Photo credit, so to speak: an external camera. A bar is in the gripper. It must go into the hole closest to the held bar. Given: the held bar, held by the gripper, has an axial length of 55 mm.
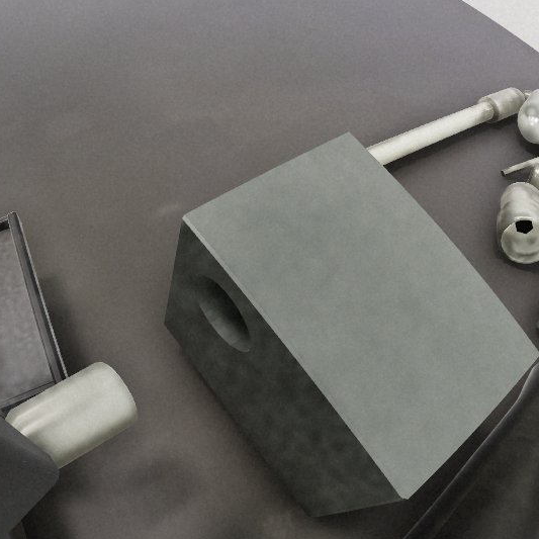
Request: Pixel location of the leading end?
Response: (120, 389)
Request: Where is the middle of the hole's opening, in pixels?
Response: (220, 313)
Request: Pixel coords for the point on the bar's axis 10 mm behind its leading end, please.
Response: (66, 422)
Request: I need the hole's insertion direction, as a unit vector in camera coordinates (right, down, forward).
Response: [0.81, -0.51, 0.29]
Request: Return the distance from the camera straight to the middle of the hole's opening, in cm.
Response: 9.0 cm
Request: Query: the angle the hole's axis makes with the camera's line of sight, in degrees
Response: 68°
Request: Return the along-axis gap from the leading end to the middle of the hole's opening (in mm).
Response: 21.1 mm
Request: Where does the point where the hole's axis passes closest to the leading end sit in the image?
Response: (114, 380)
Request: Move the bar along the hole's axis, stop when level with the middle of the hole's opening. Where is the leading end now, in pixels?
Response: (226, 321)
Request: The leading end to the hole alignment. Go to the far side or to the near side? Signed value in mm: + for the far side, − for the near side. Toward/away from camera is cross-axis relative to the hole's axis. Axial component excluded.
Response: 0.1
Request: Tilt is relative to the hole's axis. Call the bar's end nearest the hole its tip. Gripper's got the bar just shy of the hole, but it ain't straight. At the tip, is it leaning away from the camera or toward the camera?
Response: Away
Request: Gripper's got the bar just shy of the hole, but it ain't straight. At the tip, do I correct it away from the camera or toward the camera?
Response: Toward
